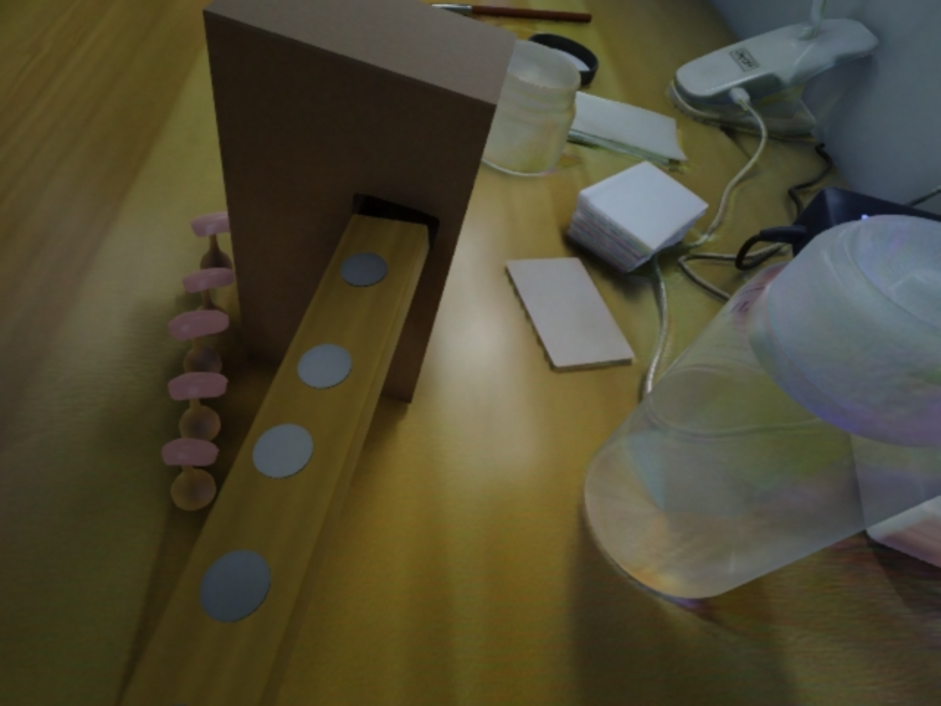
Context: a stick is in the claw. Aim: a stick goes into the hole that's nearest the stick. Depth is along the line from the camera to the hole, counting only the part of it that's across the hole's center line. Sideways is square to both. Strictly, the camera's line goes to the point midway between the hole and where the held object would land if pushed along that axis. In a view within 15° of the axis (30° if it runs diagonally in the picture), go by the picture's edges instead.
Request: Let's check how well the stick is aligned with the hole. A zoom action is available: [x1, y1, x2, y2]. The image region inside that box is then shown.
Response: [150, 150, 530, 530]
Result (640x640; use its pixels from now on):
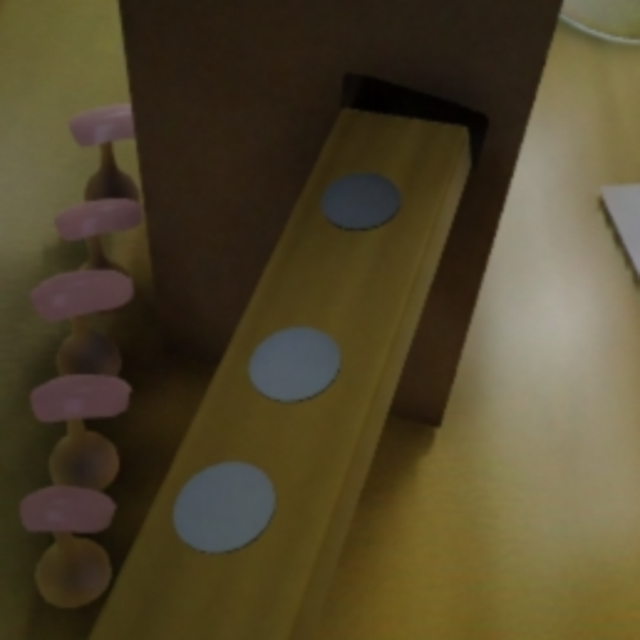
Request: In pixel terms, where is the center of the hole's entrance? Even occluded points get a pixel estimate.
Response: x=412, y=122
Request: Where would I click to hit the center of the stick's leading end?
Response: x=407, y=136
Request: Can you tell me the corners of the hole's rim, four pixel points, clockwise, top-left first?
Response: x=343, y=68, x=491, y=113, x=476, y=172, x=338, y=130
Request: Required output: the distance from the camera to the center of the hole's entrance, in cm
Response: 13.9 cm
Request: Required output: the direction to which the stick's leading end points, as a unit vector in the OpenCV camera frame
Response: [0.19, -0.79, 0.58]
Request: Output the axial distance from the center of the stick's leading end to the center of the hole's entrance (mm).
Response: 5.2 mm
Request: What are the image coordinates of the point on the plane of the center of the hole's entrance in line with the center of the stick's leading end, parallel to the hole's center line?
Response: x=417, y=114
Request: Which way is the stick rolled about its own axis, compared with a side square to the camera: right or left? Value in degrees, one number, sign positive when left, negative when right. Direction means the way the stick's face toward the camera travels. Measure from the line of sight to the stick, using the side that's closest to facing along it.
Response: 21
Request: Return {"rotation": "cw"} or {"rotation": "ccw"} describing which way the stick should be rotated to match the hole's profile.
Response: {"rotation": "cw"}
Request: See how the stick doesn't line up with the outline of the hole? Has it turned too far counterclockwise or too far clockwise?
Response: counterclockwise
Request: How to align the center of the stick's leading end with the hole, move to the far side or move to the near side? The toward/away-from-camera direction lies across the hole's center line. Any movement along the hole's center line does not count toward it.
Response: Far side
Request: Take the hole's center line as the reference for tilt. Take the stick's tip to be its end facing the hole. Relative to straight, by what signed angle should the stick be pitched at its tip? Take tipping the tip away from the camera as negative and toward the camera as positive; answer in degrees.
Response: -4°
